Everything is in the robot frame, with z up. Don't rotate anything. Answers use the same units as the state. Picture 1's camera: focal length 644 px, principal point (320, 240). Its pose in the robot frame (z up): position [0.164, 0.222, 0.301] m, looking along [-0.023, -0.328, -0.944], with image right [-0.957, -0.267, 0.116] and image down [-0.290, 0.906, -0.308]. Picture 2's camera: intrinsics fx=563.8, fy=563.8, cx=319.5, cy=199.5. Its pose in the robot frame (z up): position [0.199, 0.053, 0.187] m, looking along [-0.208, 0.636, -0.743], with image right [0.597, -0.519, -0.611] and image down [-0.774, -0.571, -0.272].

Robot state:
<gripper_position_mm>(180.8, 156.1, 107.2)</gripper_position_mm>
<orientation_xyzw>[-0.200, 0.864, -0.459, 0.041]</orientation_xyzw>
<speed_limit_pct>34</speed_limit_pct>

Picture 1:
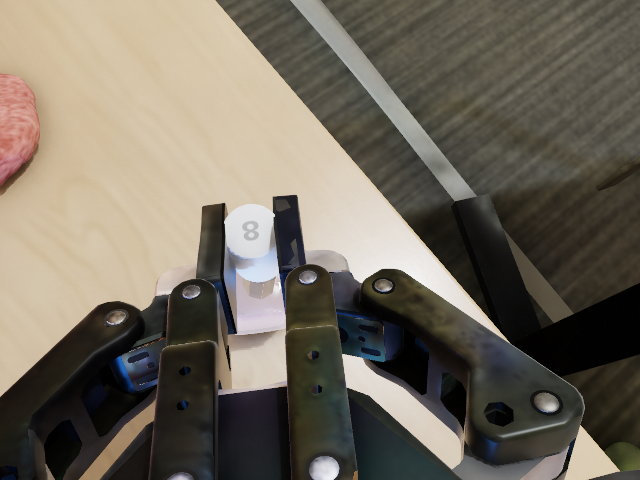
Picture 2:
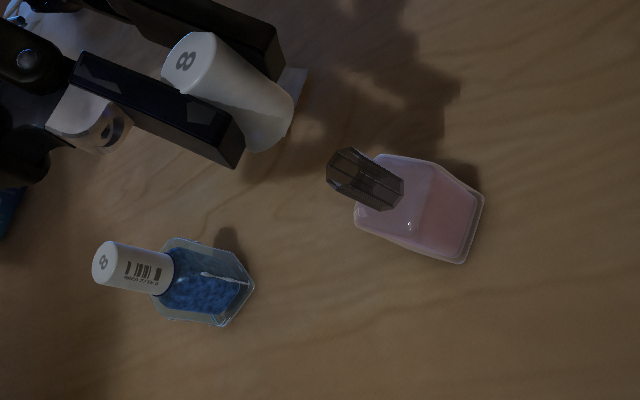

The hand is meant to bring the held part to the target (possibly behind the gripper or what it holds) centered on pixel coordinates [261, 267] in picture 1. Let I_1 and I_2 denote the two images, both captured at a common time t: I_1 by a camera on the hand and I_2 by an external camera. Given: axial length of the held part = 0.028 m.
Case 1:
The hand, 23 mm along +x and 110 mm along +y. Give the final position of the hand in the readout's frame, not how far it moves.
(203.8, 266.1, 107.2)
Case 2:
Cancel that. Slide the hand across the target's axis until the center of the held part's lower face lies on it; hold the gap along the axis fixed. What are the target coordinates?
(180.5, 151.5, 107.2)
